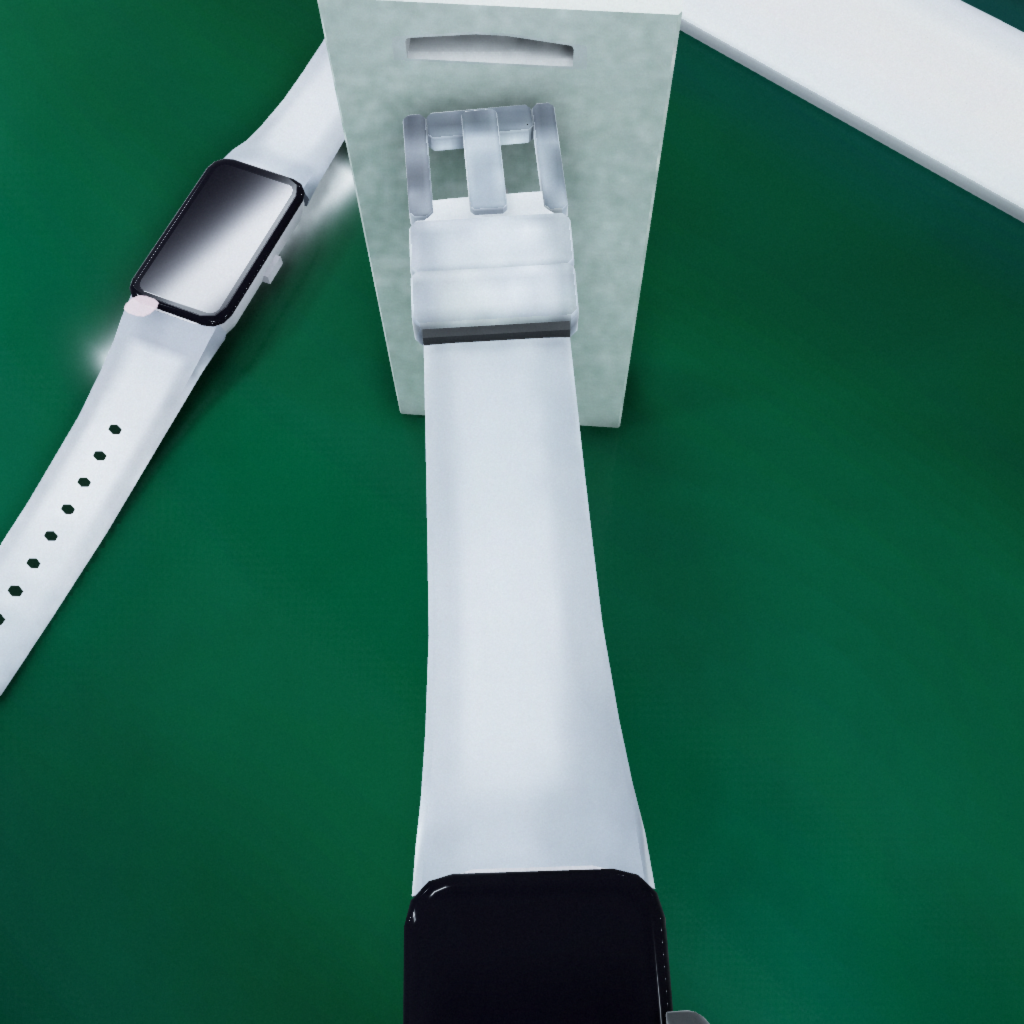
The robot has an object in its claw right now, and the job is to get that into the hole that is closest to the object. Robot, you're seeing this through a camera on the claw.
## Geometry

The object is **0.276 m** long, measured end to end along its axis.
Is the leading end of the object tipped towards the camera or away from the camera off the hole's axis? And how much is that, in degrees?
0°
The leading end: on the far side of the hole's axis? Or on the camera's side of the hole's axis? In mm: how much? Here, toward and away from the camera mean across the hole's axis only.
6.9 mm to the far side
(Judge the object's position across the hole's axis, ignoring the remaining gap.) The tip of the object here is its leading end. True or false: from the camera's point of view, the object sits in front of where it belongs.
False
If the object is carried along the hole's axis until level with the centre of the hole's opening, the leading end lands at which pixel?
(482, 88)
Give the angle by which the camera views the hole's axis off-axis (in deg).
43
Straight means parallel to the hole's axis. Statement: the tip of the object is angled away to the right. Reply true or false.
false
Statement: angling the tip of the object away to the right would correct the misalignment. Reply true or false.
true
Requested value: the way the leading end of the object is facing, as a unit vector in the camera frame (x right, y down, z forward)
[-0.05, -0.91, 0.40]
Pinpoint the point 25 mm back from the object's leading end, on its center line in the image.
(487, 262)
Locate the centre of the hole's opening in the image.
(489, 49)
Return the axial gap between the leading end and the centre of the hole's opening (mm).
3.8
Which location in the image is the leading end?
(479, 109)
